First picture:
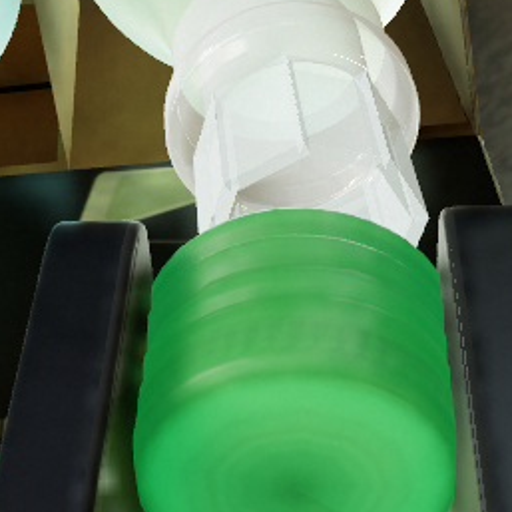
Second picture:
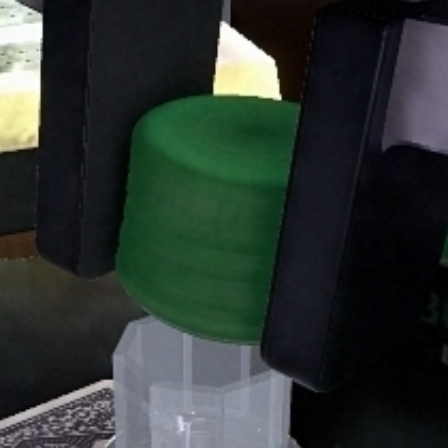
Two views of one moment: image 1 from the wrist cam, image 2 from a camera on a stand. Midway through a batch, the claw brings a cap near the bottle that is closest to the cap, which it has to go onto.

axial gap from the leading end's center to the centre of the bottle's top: 7.0 mm
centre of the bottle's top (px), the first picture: (314, 235)
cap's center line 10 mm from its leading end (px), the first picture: (298, 400)
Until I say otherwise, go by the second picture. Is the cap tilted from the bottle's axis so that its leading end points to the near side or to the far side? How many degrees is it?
2 degrees to the far side
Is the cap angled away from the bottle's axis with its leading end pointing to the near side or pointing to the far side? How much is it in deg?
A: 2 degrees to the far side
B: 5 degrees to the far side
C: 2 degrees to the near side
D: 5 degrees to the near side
A
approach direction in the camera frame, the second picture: [0.05, 0.87, 0.49]
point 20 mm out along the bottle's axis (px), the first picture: (345, 403)
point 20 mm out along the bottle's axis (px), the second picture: (205, 179)
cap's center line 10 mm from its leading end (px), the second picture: (245, 206)
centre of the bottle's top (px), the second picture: (204, 347)
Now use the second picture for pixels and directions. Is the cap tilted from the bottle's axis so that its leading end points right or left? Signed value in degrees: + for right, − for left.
-7
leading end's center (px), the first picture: (299, 308)
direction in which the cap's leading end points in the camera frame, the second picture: [-0.06, 0.84, 0.53]
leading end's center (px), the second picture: (231, 290)
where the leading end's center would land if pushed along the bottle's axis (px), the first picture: (290, 254)
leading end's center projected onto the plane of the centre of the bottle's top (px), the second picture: (230, 346)
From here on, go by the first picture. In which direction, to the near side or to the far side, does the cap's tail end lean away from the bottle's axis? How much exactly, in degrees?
2 degrees to the far side
